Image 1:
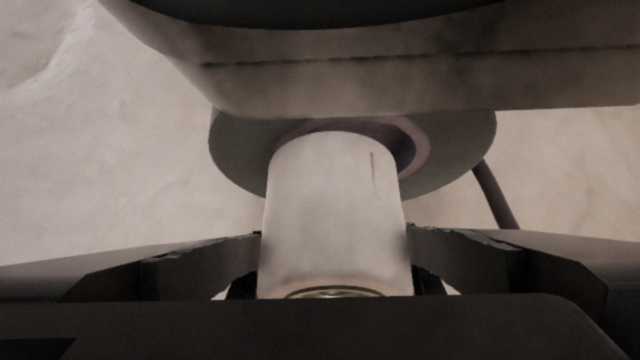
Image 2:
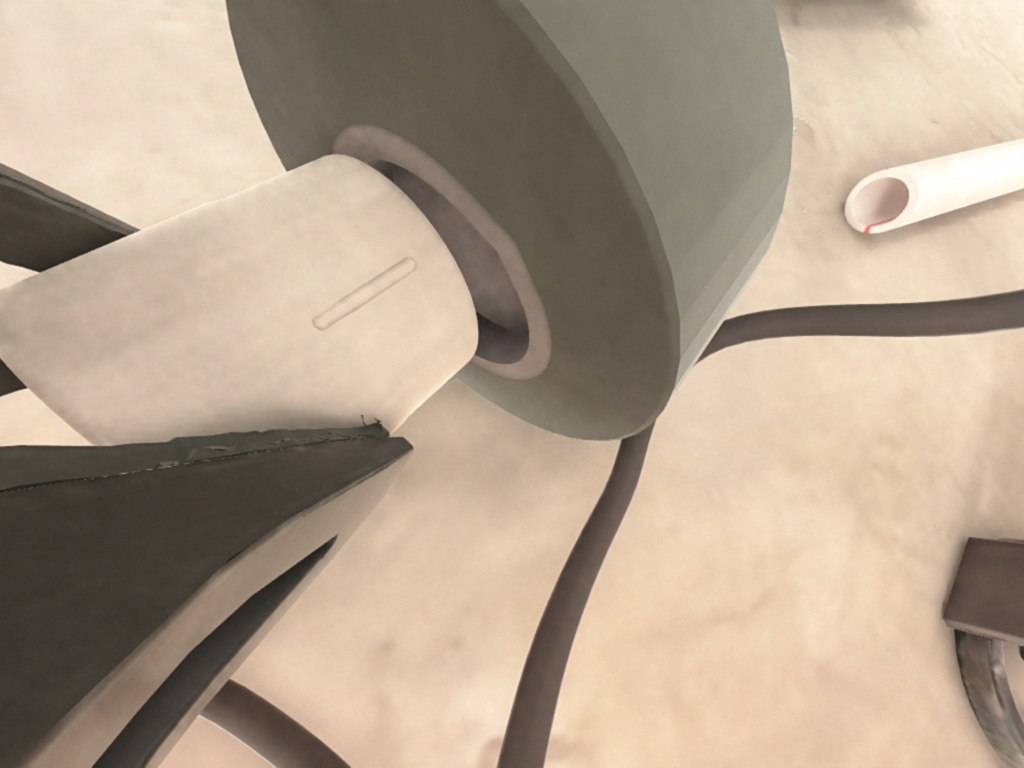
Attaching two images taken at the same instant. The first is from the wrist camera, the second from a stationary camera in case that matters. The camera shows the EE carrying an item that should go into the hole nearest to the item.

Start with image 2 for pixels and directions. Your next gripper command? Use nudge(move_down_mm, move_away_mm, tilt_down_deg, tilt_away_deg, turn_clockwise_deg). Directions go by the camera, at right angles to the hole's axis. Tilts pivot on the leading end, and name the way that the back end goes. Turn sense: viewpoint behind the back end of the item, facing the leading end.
nudge(5.3, -3.3, 5, 6, 0)

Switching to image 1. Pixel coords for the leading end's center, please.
(331, 170)

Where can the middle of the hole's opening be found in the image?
(350, 158)

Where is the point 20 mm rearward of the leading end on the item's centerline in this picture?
(333, 224)

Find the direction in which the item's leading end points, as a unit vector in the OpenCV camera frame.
[0.00, -0.83, 0.55]

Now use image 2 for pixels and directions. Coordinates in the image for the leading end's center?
(398, 275)

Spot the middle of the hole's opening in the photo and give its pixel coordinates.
(438, 280)

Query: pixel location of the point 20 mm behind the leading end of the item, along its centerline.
(305, 337)

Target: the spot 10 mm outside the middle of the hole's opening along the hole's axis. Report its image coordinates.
(400, 314)

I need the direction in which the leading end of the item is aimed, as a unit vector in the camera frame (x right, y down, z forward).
[0.62, -0.64, 0.45]

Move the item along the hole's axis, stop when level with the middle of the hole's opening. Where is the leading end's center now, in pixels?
(414, 262)

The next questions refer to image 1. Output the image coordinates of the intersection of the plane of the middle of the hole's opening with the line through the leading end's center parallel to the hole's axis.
(331, 159)

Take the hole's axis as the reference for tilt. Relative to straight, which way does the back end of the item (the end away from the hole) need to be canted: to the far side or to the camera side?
Far side

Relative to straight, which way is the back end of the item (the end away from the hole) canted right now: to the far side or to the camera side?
Camera side

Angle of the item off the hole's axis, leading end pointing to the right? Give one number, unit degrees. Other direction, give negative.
0.9

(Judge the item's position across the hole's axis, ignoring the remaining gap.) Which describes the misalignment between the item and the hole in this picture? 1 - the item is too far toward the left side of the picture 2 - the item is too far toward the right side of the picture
1

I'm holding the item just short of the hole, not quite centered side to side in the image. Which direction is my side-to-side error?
Leftward.
